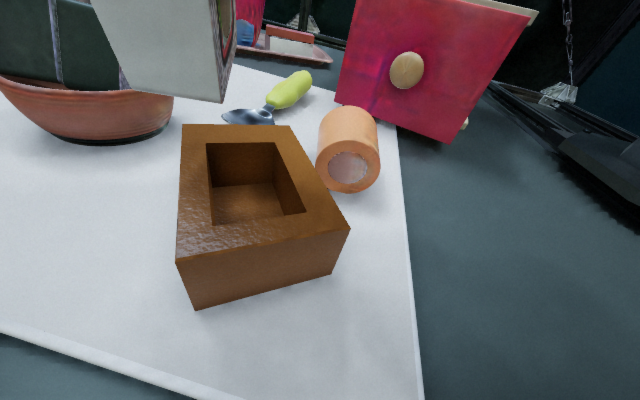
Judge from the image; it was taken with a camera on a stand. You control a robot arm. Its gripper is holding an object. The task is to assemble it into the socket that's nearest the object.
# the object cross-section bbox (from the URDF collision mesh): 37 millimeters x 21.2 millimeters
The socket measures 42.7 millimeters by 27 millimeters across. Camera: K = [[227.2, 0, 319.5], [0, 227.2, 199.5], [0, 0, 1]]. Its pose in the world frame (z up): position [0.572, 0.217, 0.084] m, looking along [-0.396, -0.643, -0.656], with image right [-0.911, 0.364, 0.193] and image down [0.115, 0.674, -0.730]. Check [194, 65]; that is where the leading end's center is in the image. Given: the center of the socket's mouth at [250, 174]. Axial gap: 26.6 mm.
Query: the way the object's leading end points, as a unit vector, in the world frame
[-0.04, -0.25, -0.97]

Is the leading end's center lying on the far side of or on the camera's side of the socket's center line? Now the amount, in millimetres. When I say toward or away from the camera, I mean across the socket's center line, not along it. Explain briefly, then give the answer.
Leading end at [194, 65], socket at [250, 174]
Gap along the axis ≈ 26.6 mm
Pushed straight in, it lands at [206, 142]
Its miss has a component of 32.0 px away from the camera
Scale that way ≈ 1.52 px/mm
Offset = 32.0 / 1.52 = 21.1 mm
Final answer: far side, 21.1 mm

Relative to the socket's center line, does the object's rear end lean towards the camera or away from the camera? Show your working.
Leading end at [194, 65]
10 mm back along its center line: [187, 28]
If it were straight, that would be at [188, 25]
The difference has a component of 1.7 px towards the camera
At about 0.68 px/mm, that's 1.7 / 0.68 = 2.5 mm
Its rear end leans asin(2.5 / 10) = 14° that way, so its leading end points away from the camera
Final answer: towards

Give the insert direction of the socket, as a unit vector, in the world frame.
[0.00, 0.00, -1.00]

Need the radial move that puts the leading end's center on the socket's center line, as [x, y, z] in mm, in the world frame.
[-13.1, 21.7, 0.0]

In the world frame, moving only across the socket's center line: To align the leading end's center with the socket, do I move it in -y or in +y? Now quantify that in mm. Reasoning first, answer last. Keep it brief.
Move right ≈ 14.2 mm, along [-1.00, 0.05, 0.00]
Move away from the camera ≈ -21.0 mm, along [-0.05, -1.00, 0.00]
y: 14.2 × 0.05 + -21.0 × -1.0 = 21.7 mm
Final answer: +y, 21.7 mm

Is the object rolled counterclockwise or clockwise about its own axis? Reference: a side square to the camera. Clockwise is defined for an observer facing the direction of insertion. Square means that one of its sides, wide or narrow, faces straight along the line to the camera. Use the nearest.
clockwise

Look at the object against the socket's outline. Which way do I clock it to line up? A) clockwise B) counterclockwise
B

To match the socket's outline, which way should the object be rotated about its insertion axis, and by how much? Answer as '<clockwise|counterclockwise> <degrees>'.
counterclockwise 14

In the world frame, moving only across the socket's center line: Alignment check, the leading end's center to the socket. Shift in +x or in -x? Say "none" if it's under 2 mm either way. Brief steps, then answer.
Move right ≈ 14.2 mm, along [-1.00, 0.05, 0.00]
Move away from the camera ≈ -21.0 mm, along [-0.05, -1.00, 0.00]
x: 14.2 × -1.0 + -21.0 × -0.05 = -13.2 mm
Final answer: -x

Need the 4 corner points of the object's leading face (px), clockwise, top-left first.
[171, 30], [237, 45], [222, 108], [133, 94]

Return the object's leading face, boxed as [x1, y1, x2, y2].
[133, 30, 237, 108]

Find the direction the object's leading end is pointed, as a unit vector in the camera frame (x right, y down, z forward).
[-0.24, 0.53, 0.81]

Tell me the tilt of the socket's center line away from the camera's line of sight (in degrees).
53 degrees
